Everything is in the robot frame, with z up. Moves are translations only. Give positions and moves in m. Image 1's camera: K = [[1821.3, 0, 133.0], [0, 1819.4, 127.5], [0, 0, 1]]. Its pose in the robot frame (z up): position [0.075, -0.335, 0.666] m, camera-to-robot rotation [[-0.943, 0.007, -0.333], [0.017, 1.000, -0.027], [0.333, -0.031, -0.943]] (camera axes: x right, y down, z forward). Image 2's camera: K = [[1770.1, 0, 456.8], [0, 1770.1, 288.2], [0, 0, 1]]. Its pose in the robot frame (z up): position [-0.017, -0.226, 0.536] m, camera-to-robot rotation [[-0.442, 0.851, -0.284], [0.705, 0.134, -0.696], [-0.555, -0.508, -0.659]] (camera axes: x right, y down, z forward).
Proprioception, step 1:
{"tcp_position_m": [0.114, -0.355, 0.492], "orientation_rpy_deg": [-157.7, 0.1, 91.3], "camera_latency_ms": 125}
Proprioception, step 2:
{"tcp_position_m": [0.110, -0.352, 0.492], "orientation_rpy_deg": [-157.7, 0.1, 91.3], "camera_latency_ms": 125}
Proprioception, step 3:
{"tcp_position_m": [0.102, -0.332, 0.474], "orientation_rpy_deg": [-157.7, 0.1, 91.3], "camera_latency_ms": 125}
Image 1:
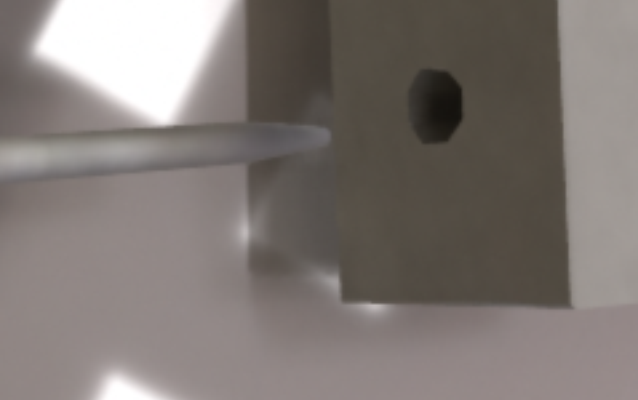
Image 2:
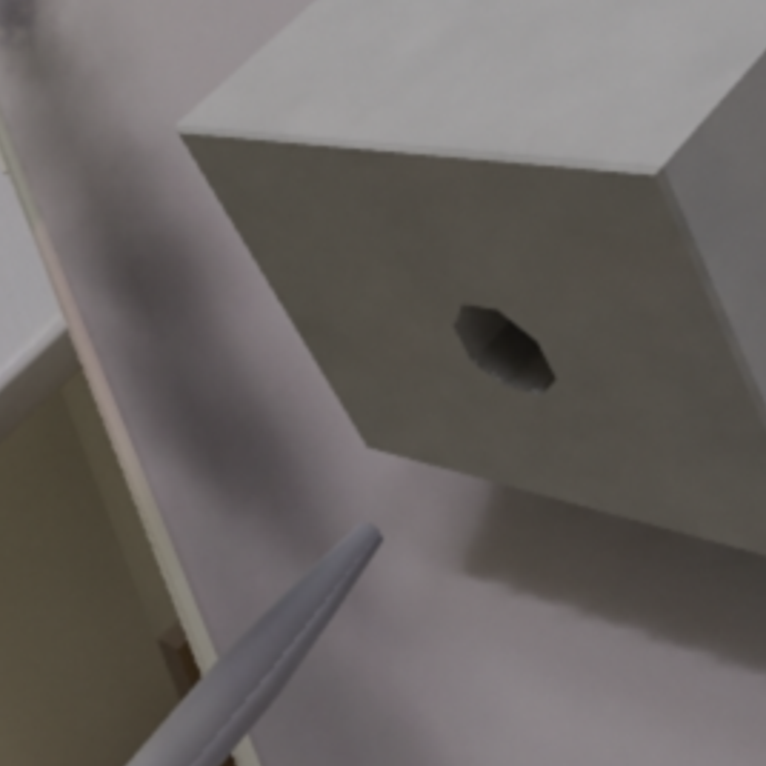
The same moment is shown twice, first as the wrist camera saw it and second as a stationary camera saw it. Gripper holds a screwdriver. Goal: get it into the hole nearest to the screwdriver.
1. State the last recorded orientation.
[-157.7, 0.1, 91.3]
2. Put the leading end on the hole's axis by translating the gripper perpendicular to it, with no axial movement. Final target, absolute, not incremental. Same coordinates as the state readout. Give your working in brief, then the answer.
Now at [0.102, -0.332, 0.474]
Move by [0.001, -0.005, -0.002]
x: 0.102 + 0.001 = 0.103
y: -0.332 - 0.005 = -0.337
z: 0.474 - 0.002 = 0.472
Answer: [0.103, -0.337, 0.472]
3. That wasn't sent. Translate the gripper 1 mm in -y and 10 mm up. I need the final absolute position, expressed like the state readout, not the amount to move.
[0.102, -0.333, 0.484]
